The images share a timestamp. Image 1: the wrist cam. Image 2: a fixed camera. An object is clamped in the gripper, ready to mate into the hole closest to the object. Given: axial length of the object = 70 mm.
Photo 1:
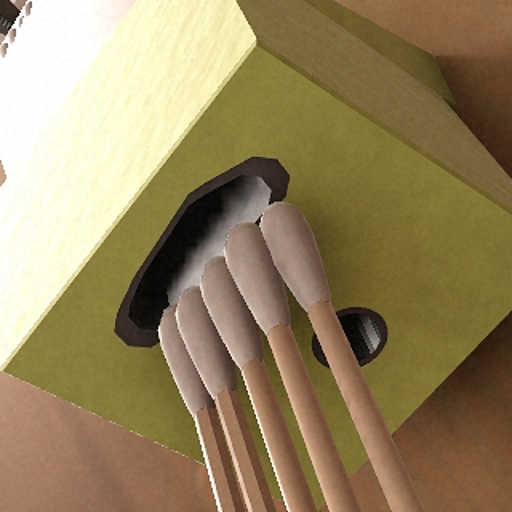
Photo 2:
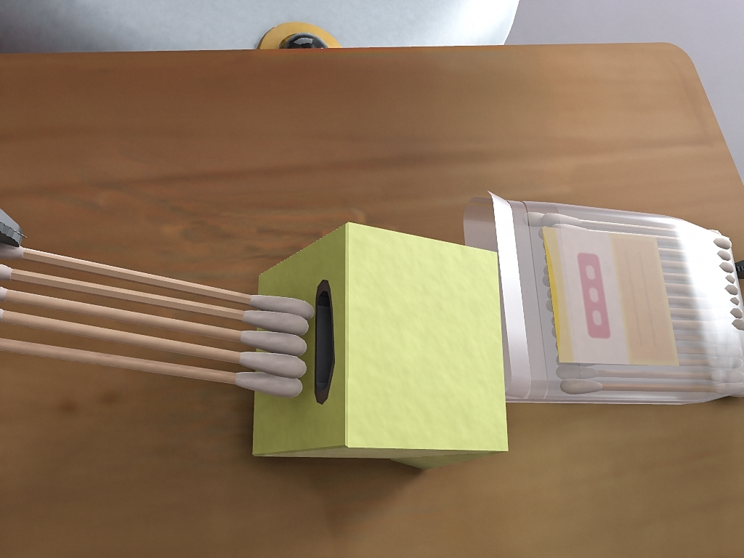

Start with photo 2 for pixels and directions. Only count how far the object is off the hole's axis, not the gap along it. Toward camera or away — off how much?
0.8 mm away from the camera.
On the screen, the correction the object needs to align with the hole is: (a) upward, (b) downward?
(a) upward
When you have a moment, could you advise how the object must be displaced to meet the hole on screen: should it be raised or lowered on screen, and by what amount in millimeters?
Raised, 2.2 mm
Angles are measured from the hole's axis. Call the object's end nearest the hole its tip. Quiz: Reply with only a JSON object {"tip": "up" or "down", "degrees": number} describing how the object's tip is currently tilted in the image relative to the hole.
{"tip": "down", "degrees": 4}
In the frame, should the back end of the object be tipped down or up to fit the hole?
down
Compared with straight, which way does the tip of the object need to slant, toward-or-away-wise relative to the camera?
Away from the camera
